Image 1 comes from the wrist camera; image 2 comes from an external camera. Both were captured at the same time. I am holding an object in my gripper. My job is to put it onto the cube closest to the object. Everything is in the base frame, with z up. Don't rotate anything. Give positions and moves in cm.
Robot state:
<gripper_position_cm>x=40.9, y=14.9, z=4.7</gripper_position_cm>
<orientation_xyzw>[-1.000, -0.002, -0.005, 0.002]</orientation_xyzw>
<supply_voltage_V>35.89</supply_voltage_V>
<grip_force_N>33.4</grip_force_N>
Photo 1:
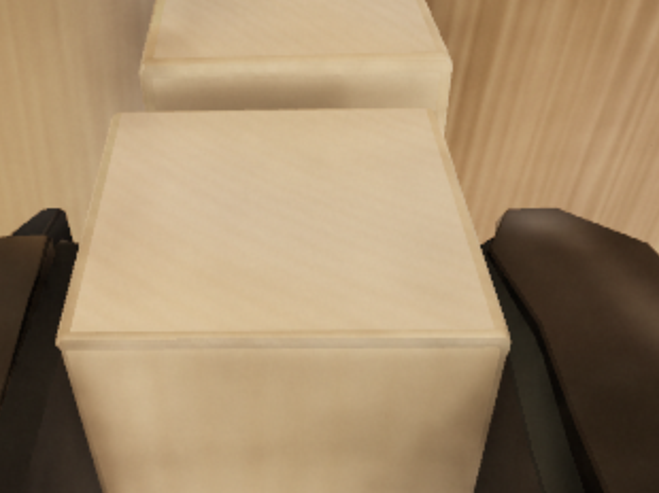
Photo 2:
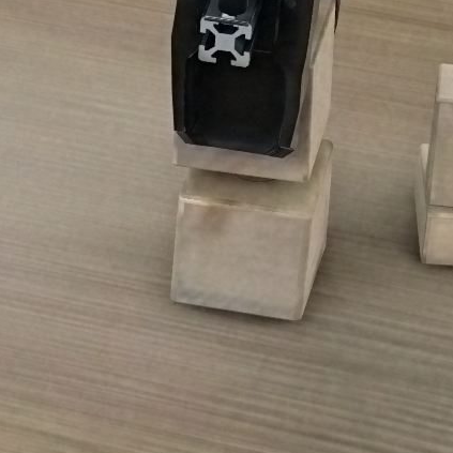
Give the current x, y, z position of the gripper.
x=40.9, y=14.9, z=4.7
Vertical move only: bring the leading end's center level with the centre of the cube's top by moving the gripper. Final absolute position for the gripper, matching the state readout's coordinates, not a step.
x=40.9, y=14.9, z=4.1
